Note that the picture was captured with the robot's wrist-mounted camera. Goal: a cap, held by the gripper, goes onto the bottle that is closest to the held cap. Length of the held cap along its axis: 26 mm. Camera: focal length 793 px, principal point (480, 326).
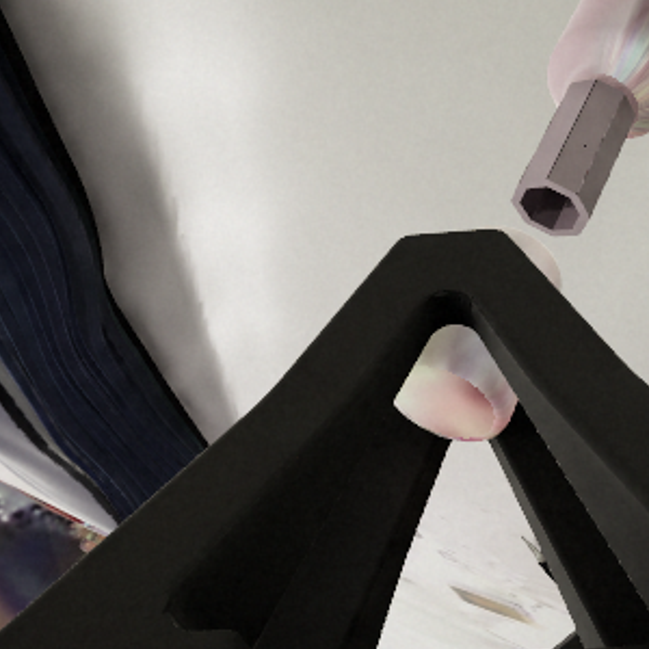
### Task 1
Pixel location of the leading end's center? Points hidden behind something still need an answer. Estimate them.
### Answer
(508, 267)
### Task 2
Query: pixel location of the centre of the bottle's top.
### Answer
(549, 209)
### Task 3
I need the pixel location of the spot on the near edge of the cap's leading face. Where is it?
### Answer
(526, 228)
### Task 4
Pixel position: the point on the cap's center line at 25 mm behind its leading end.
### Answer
(445, 397)
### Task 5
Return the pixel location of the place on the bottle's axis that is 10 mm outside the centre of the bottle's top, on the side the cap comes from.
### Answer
(525, 258)
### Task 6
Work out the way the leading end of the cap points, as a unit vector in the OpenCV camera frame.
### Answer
[0.33, -0.69, 0.64]
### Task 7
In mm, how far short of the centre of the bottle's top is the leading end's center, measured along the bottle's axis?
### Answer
12.6 mm
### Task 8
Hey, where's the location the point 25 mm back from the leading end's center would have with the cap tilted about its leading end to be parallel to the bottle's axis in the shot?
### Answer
(436, 413)
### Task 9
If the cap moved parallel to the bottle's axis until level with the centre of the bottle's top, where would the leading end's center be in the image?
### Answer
(539, 204)
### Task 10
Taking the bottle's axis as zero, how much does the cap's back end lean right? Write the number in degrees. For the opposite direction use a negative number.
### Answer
0.6
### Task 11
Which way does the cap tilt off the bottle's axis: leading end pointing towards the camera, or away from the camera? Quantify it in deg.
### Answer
Away, 11.8°
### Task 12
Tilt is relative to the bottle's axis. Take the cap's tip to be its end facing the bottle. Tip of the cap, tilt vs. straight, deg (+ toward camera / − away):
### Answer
-11.8°
